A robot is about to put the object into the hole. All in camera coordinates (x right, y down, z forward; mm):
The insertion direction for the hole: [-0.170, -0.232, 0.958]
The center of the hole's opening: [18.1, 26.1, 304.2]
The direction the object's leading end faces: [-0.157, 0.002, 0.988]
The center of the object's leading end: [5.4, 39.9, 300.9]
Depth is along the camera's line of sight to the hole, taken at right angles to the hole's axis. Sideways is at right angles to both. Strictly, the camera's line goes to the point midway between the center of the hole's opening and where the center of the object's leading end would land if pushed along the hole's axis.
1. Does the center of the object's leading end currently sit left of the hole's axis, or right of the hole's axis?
left

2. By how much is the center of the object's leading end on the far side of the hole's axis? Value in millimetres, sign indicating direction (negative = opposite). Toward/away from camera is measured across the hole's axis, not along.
+4.1

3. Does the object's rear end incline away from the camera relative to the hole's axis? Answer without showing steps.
no
